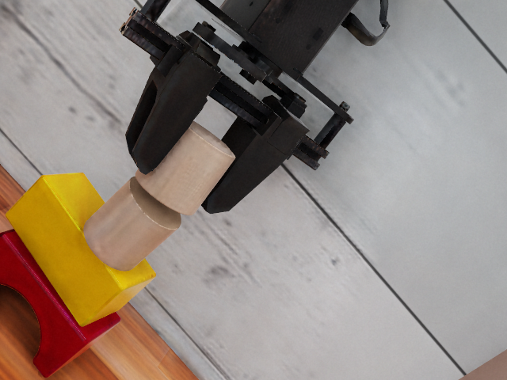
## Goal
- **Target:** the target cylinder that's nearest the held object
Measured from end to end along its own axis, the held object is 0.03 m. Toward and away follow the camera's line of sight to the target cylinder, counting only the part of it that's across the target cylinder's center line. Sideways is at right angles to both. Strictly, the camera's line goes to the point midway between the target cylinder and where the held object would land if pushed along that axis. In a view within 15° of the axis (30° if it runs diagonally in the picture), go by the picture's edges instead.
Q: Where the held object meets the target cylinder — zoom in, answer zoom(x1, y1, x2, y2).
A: zoom(100, 120, 280, 300)
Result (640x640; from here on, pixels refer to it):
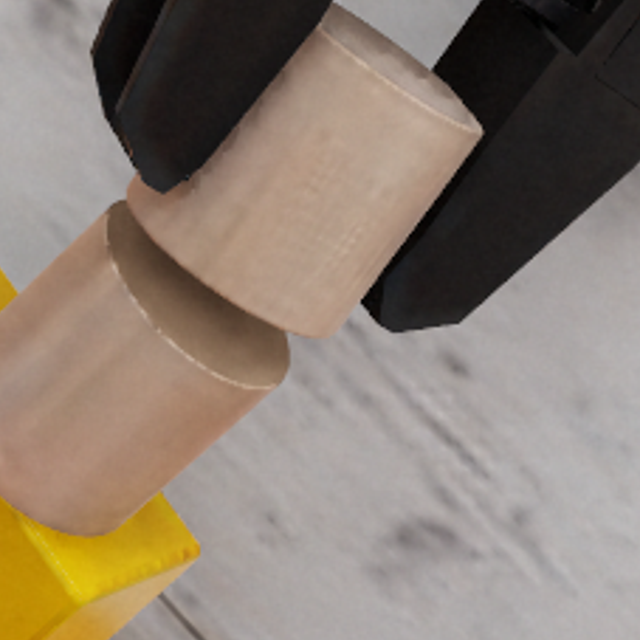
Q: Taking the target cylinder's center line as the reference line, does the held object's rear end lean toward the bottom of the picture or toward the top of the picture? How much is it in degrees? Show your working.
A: Leading end at [230, 262]
30 mm back along its center line: [382, 53]
If it were straight, that would be at [412, 94]
The difference has a component of 51.1 px toward the top of the picture
At about 9.03 px/mm, that's 51.1 / 9.03 = 5.7 mm
Its rear end leans asin(5.7 / 30) = 11° that way, so its leading end points toward the bottom of the picture
Answer: 11° up
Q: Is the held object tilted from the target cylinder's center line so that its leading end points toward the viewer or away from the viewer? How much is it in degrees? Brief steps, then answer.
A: If it were straight, the held object would be seen about 65° from end-on
It's seen about 75° from end-on
Its rear end leans 75 - 65 = 10° away from the viewer, so its leading end points toward the viewer
Answer: 10° toward
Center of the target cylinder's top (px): [201, 290]
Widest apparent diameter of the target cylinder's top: 247 px
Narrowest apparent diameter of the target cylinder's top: 109 px
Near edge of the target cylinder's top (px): [158, 329]
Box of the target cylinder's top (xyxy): [106, 196, 292, 389]
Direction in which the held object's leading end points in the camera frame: [-0.60, 0.79, 0.16]
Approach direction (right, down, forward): [-0.72, 0.62, 0.31]
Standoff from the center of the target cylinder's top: 5.2 mm
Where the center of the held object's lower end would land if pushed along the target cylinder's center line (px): [200, 290]
